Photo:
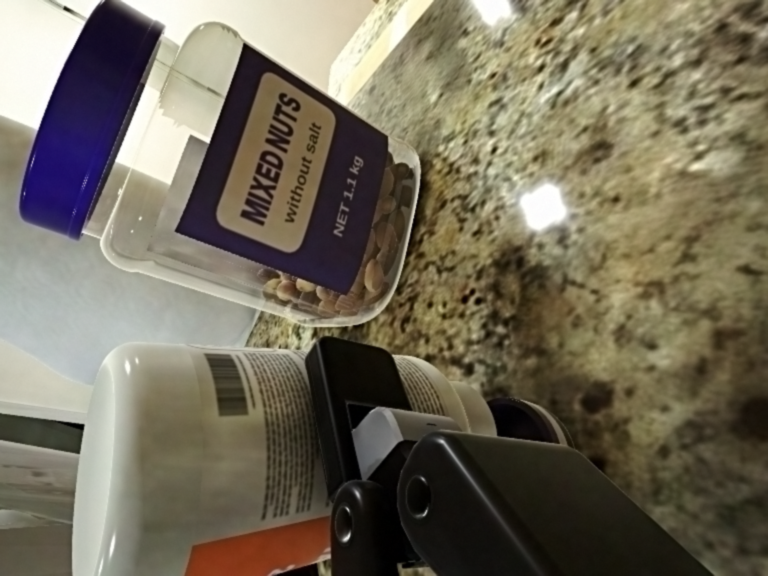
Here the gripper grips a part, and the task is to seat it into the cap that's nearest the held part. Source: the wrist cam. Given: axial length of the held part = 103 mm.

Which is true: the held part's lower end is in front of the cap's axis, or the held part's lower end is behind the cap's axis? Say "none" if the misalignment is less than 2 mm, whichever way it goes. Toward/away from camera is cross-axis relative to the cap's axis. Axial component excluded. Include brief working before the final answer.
Leading end at (454, 433), cap at (500, 456)
Gap along the axis ≈ 13.9 mm
Pushed straight in, it lands at (481, 438)
Its miss has a component of 20.5 px away from the viewer
Scale that way ≈ 2.34 px/mm
Offset = 20.5 / 2.34 = 8.8 mm
Answer: Behind
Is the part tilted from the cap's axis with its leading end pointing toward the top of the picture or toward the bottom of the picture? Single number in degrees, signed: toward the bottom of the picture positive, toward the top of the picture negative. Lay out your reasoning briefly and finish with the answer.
Leading end at (454, 433)
50 mm back along its center line: (328, 447)
If it were straight, that would be at (329, 408)
The difference has a component of 38.0 px toward the bottom of the picture
At about 3.89 px/mm, that's 38.0 / 3.89 = 9.8 mm
Its back end leans asin(9.8 / 50) = 11° that way, so its leading end points toward the top of the picture
Answer: -11
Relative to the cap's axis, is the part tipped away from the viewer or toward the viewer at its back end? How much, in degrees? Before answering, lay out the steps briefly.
If it were straight, the part would be seen about 44° from end-on
It's seen about 42° from end-on
Its back end leans 44 - 42 = 2° toward the viewer, so its leading end points away from the viewer
Answer: 2° toward
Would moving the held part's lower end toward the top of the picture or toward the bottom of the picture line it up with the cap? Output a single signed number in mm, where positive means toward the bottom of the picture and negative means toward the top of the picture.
4.7
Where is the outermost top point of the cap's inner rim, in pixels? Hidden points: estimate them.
(505, 403)
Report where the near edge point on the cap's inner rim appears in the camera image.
(548, 466)
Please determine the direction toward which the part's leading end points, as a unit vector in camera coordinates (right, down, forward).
[0.77, 0.13, 0.62]
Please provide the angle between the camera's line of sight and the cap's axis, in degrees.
38
